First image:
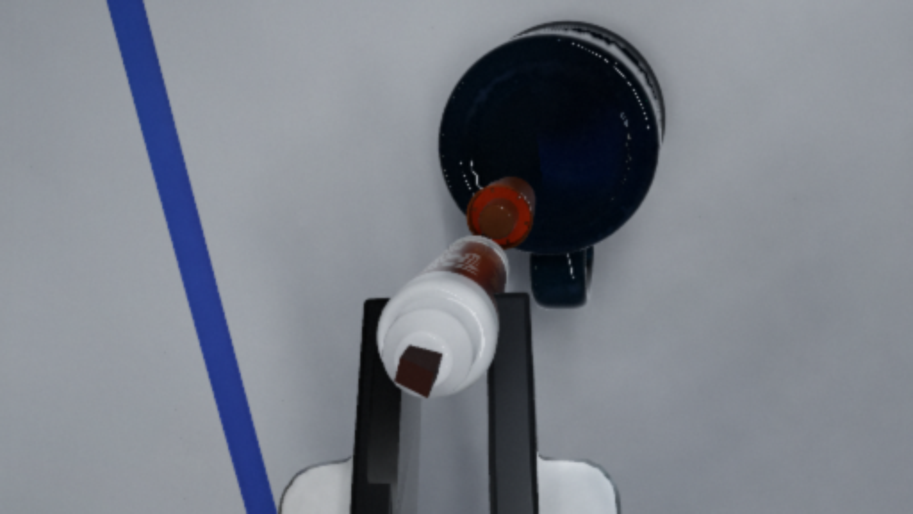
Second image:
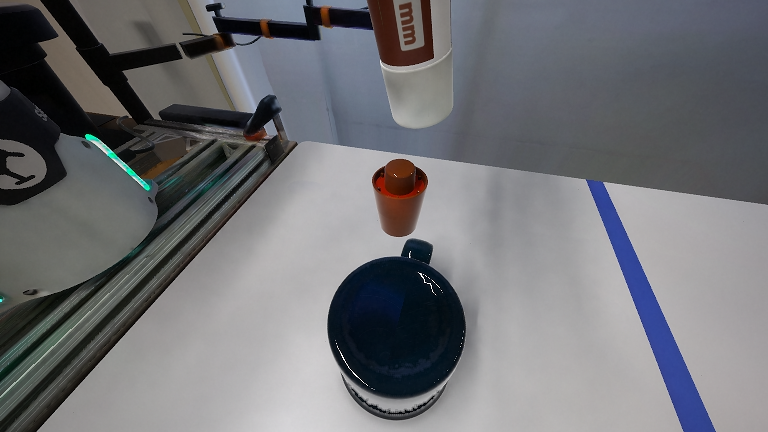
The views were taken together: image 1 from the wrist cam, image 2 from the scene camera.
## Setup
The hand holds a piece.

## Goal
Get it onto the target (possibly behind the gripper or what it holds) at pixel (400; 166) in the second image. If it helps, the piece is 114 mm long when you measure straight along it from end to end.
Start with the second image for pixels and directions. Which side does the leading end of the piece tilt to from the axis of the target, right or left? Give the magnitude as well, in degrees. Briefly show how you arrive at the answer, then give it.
Leading end at [422, 109]
20 mm back along its center line: [412, 32]
If it were straight, that would be at [429, 26]
The difference has a component of 16.8 px left
At about 4.3 px/mm, that's 16.8 / 4.3 = 3.9 mm
Its rear end leans asin(3.9 / 20) = 11° that way, so its leading end points right
So: 11° right

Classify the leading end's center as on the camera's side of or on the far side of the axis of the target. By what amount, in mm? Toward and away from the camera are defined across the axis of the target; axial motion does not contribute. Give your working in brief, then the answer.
The second image: leading end at [422, 109], target at [400, 166]
The first image: leading end at [474, 269], target at [495, 222]
Let g be the gap along the axis, d the offset away from the second image's camera, and s the offset to the right in the second image
s ≈ 5.6 mm
In the second image it looks 16.7 mm out along the axis: 0.8 g + 0.6 d - 0.03 s = 16.7
In the first image it looks 2.6 mm across the axis (right is positive): 0.8 d - 0.6 s = 2.6
Solving: g = 15.5 mm, d = 7.4 mm
So: 7.4 mm to the far side

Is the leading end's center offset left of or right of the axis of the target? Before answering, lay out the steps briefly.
Leading end at [422, 109], target at [400, 166]
Gap along the axis ≈ 15.4 mm
Pushed straight on, it lands at [417, 154]
Its miss has a component of 16.9 px right
Scale that way ≈ 3.03 px/mm
Offset = 16.9 / 3.03 = 5.6 mm
So: right

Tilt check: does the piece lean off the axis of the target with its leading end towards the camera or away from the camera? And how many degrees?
9° away
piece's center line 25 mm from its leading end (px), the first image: [468, 281]
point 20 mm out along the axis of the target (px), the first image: [482, 242]
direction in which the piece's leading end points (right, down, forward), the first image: [0.09, -0.09, 0.99]
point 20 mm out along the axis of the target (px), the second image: [402, 104]
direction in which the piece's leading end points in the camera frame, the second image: [0.23, 0.55, 0.80]
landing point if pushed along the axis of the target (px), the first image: [485, 252]

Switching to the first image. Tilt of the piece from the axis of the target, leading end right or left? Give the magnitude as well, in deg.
8° left

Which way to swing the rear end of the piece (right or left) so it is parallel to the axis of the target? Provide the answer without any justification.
left
